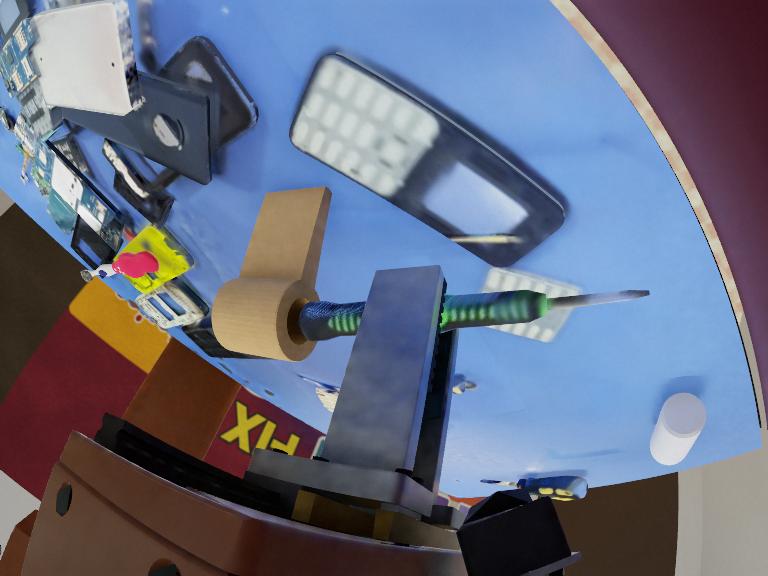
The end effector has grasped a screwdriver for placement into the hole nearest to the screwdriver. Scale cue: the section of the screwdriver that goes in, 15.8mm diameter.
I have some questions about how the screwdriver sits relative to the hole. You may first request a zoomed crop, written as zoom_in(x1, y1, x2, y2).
zoom_in(270, 270, 390, 390)
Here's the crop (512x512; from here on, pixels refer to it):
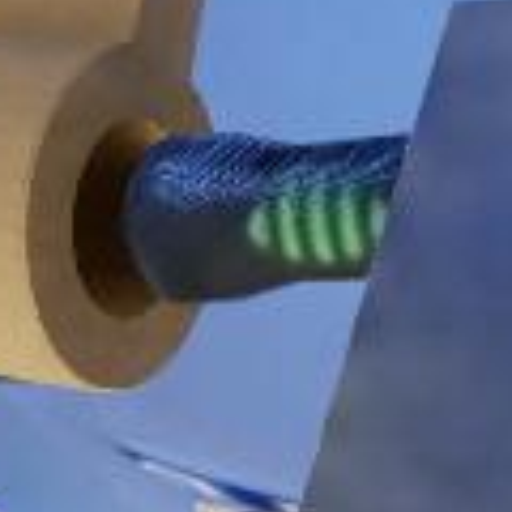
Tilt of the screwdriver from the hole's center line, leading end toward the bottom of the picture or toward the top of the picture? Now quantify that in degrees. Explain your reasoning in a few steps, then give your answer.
Leading end at [154, 222]
20 mm back along its center line: [340, 210]
If it were straight, that would be at [339, 239]
The difference has a component of 29.2 px toward the top of the picture
At about 11.15 px/mm, that's 29.2 / 11.15 = 2.6 mm
Its rear end leans asin(2.6 / 20) = 7° that way, so its leading end points toward the bottom of the picture
Answer: 7° down
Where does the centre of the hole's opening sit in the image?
[132, 218]
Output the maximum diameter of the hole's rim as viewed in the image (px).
202
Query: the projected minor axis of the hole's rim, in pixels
113
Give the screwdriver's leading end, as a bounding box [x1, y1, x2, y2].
[114, 151, 191, 292]
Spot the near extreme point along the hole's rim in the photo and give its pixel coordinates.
[72, 212]
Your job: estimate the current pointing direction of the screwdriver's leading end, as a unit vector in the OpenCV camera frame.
[-0.93, 0.09, 0.36]
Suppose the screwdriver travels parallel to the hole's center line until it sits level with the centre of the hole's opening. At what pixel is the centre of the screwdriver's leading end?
[135, 220]
